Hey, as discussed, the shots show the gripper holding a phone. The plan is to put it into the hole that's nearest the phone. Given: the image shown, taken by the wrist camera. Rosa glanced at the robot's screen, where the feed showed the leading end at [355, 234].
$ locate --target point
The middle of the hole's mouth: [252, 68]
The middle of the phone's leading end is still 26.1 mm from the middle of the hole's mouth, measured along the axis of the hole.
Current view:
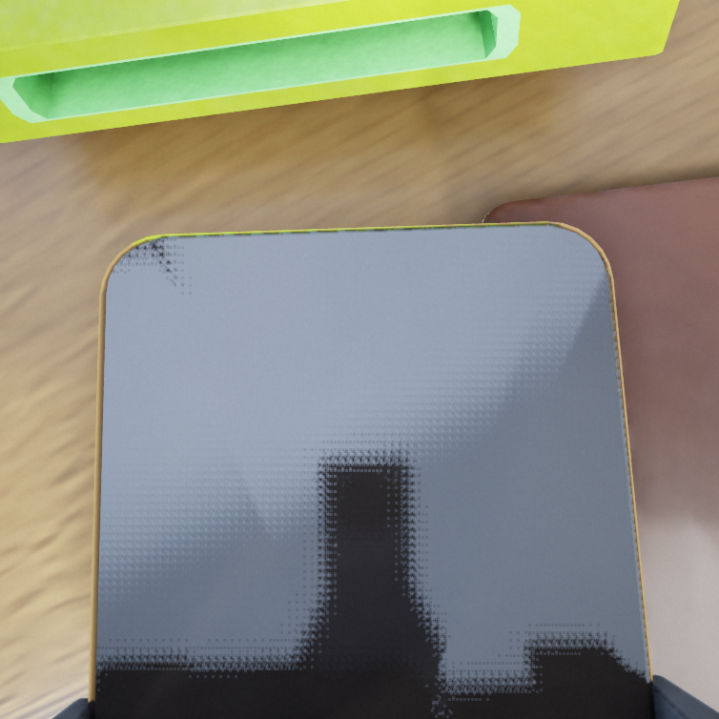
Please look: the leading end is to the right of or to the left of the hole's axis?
Right

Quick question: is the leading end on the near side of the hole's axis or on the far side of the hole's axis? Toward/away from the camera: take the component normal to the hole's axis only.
Far side

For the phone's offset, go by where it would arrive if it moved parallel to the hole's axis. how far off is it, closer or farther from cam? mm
farther, 6.4 mm

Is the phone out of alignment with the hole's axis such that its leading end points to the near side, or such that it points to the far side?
Near side

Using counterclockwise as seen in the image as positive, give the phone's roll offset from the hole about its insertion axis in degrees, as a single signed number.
-7

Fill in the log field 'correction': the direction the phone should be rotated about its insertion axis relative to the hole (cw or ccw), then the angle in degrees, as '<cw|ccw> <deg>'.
ccw 7
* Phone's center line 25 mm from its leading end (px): [361, 400]
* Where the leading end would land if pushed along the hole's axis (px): [347, 98]
